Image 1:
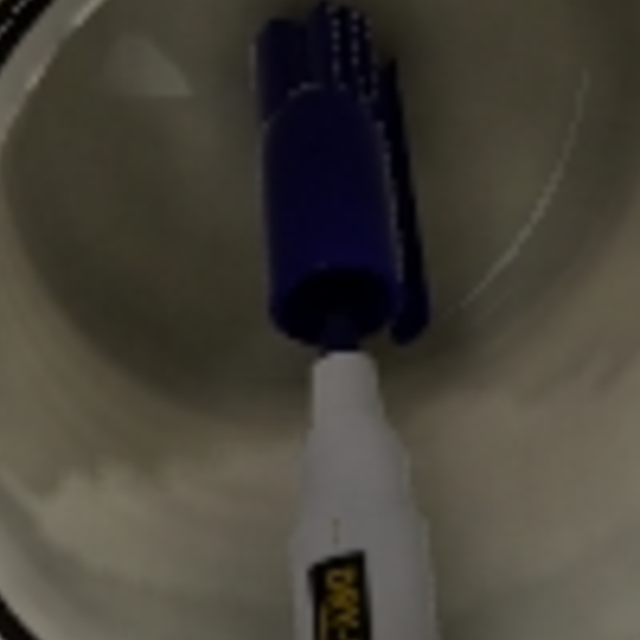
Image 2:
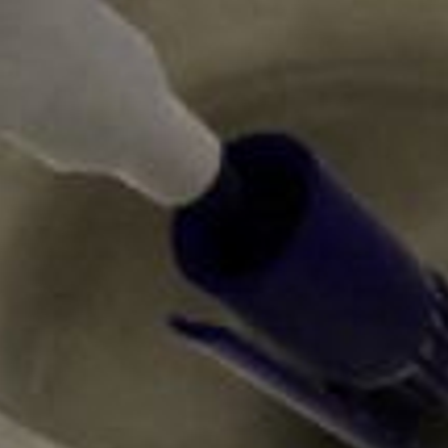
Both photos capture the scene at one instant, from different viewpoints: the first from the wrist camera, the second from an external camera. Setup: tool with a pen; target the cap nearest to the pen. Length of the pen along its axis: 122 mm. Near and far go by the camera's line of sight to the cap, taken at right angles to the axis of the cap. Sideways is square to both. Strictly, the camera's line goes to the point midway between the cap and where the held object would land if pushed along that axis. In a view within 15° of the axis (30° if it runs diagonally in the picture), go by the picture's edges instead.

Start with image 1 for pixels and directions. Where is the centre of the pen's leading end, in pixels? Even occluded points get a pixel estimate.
[337, 312]
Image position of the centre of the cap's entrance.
[336, 306]
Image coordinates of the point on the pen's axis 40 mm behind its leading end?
[366, 631]
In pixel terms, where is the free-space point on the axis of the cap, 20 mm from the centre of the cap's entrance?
[351, 456]
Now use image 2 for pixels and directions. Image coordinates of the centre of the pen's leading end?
[237, 205]
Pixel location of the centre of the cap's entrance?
[242, 208]
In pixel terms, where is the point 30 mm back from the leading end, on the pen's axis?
[6, 32]
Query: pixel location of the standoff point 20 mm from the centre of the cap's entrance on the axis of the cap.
[107, 97]
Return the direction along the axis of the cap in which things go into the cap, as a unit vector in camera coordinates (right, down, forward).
[0.51, 0.50, 0.70]
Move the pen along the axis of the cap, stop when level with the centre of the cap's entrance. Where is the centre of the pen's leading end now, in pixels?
[242, 209]
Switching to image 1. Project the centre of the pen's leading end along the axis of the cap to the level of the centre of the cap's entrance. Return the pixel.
[337, 306]
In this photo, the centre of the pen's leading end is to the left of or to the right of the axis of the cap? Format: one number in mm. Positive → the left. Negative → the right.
-0.1
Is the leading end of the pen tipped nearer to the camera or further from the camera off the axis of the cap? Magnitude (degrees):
Nearer, 2°
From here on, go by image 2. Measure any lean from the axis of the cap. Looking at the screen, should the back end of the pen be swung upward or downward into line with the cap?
upward
